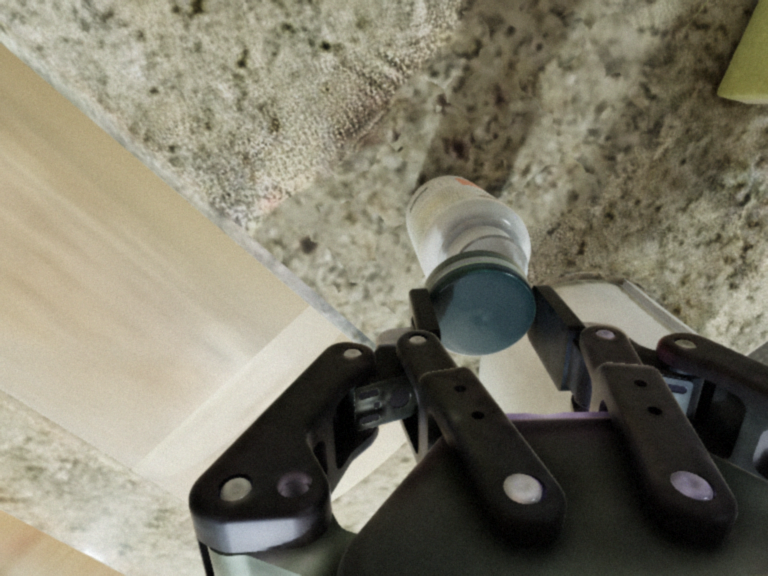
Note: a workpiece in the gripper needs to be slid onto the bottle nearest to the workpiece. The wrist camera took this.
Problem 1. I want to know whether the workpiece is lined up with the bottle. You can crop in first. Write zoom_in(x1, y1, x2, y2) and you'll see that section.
zoom_in(360, 190, 570, 400)
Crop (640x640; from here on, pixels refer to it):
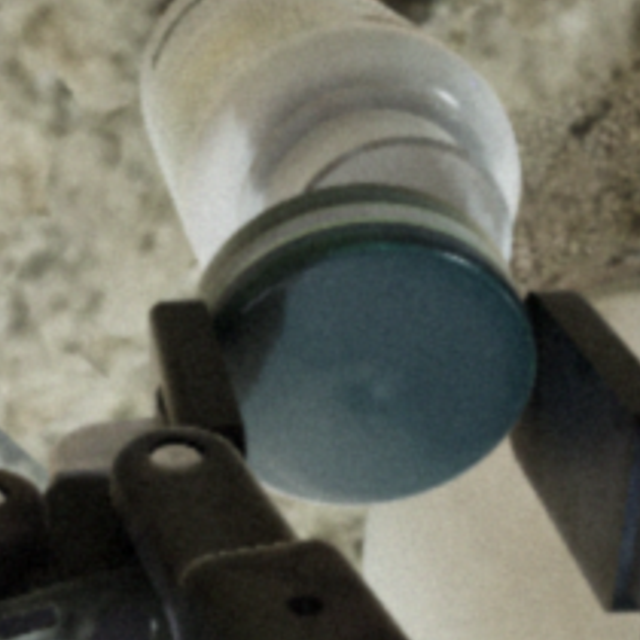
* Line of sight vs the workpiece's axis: 36°
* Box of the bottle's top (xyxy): [278, 135, 512, 357]

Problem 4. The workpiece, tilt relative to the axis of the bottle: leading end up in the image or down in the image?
Up

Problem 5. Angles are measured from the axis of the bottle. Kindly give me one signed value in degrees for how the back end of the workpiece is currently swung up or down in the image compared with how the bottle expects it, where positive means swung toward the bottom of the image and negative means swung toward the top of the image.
+12°

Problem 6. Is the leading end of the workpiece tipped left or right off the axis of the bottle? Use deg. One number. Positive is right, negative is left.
+4

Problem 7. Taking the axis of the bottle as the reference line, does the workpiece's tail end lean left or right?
Left

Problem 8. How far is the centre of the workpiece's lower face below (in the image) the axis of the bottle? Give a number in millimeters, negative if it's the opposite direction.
+4.2

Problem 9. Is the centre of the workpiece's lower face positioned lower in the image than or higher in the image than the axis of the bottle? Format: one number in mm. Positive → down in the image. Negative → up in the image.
+4.2
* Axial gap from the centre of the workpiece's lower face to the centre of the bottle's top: 14.5 mm
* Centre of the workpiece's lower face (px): (349, 321)
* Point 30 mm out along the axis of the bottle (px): (465, 338)
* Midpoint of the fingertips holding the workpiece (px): (353, 365)
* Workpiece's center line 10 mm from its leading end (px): (361, 368)
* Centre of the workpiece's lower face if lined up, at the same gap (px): (427, 289)
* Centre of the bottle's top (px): (396, 249)

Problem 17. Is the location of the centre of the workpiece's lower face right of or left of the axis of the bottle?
Left
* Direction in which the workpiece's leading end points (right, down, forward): [0.02, -0.55, 0.83]
